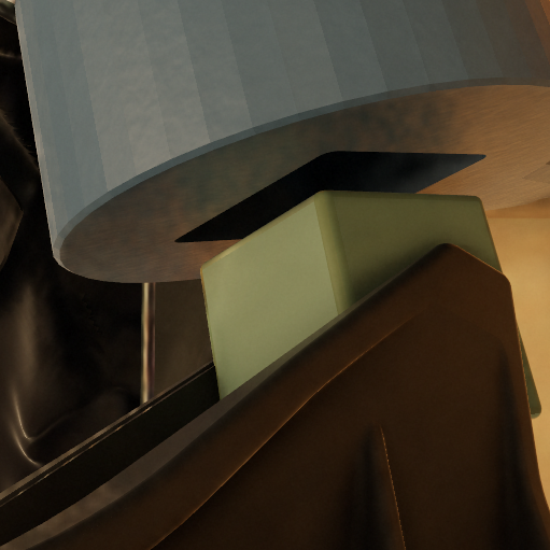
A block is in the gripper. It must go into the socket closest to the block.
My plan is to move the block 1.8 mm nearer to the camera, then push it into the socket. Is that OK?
No. Tilt the block's tail end 2.8° to the right and 2.9° further from the camera, pivoting on its leading end. Twist it 4.9° clockwise, as seen from its tail end. Then make that move, and slide it straight in.
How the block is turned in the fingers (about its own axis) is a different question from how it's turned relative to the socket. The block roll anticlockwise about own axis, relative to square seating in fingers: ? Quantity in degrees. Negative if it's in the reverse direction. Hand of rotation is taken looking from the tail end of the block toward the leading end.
3.6
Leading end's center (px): [338, 228]
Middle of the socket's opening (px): [332, 198]
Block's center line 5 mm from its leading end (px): [346, 263]
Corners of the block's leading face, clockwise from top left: [193, 265], [320, 186], [485, 192], [352, 260]
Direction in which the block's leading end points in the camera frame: [-0.21, -0.87, 0.44]
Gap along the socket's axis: 3.9 mm
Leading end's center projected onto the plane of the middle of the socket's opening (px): [331, 202]
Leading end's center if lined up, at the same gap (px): [339, 225]
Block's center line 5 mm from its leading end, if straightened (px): [348, 263]
